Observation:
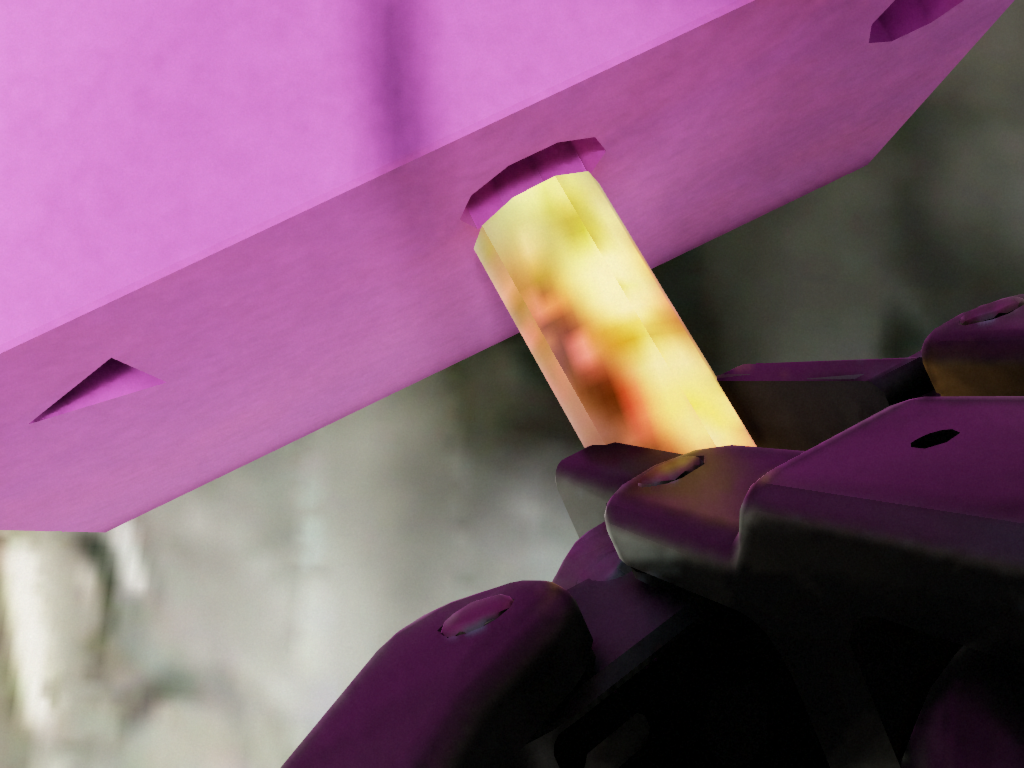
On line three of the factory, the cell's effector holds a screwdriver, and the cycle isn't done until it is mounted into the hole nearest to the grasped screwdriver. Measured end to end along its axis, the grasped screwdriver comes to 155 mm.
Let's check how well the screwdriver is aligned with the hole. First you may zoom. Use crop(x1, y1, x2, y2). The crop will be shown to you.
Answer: crop(270, 120, 780, 630)
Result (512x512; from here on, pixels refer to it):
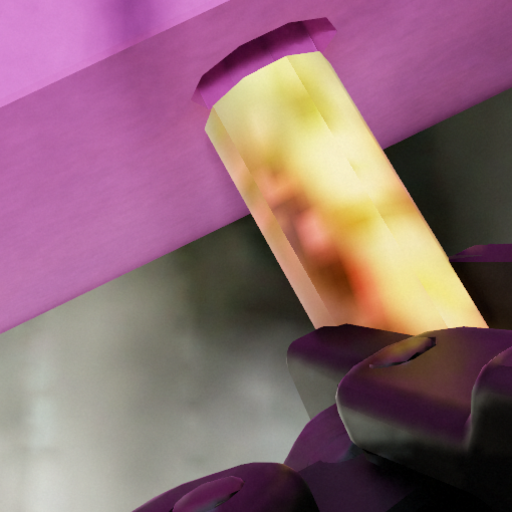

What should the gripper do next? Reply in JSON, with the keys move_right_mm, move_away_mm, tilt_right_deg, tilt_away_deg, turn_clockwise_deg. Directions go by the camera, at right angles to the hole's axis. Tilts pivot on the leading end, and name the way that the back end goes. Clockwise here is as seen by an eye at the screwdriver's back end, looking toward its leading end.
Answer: {"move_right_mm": 1.4, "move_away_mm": -4.4, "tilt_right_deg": -3, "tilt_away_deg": 3, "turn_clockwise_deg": 0}

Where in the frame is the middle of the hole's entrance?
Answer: (264, 65)

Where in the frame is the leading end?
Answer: (266, 94)

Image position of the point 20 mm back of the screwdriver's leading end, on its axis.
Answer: (344, 229)

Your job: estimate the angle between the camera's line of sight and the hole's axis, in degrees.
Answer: 72°

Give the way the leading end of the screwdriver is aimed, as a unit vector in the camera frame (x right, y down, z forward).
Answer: [-0.47, -0.86, 0.21]

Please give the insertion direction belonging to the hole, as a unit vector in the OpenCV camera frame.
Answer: [-0.44, -0.89, 0.15]

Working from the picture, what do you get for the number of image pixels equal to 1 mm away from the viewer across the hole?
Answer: 2.6

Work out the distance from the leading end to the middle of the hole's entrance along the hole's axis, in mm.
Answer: 2 mm

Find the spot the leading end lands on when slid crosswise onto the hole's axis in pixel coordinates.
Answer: (271, 79)

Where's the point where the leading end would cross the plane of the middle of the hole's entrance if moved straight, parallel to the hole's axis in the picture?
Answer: (259, 80)
